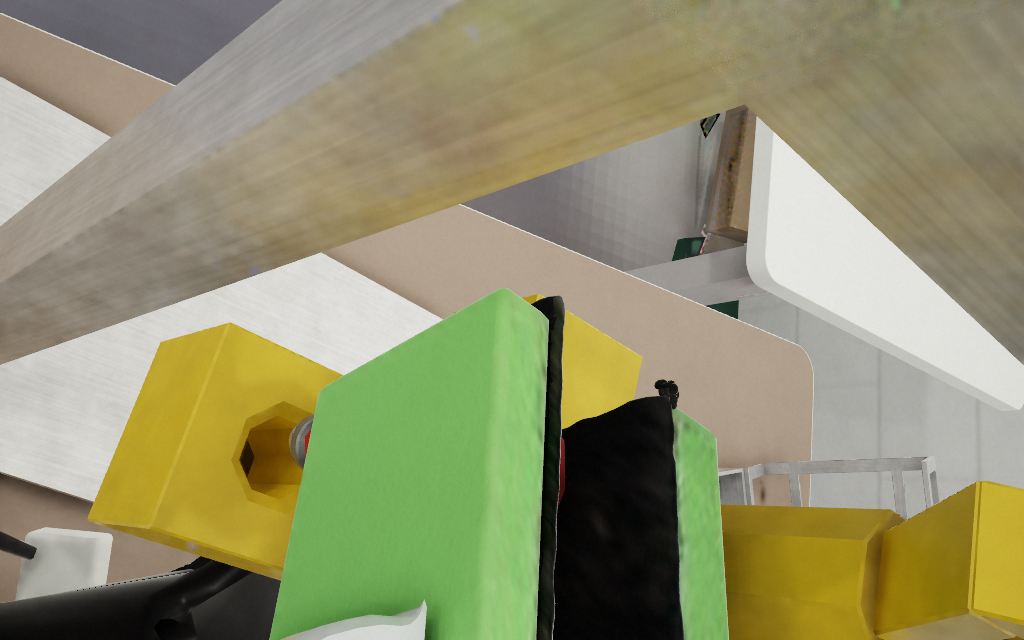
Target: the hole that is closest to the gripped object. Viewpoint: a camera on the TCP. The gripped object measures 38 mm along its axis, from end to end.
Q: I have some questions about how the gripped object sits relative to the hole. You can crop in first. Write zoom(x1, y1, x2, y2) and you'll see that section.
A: zoom(180, 310, 410, 540)
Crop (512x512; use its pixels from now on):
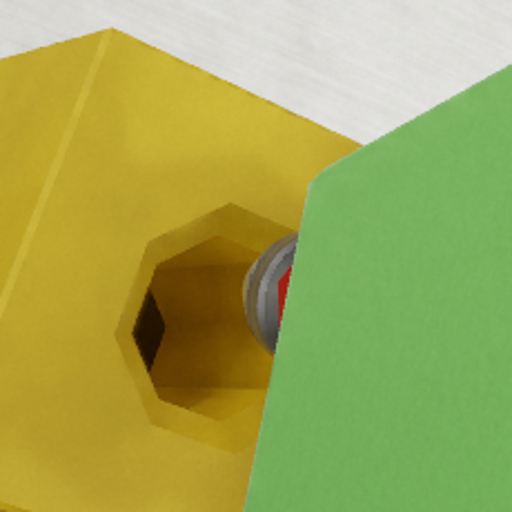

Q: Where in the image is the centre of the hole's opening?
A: (232, 327)

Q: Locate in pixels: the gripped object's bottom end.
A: (274, 288)

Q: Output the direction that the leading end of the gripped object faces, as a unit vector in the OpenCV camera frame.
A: [-0.61, -0.02, 0.79]

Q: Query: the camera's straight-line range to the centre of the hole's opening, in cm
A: 11.3 cm

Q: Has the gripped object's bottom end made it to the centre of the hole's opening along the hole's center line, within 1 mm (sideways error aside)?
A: Yes

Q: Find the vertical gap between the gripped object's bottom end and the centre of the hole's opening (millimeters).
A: 1 mm

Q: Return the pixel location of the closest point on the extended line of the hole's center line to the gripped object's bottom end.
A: (240, 327)

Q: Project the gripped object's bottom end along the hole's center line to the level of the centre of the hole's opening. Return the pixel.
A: (266, 288)

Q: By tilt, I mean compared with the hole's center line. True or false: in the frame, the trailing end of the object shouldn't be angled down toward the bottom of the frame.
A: True

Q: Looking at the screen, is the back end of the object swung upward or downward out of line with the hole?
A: downward

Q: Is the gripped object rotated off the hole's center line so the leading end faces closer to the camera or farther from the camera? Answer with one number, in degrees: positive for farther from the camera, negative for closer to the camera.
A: 3

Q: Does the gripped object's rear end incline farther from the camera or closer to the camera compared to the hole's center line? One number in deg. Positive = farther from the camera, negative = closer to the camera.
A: -3

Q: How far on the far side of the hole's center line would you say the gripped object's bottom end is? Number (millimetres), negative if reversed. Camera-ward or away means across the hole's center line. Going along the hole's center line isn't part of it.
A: 2
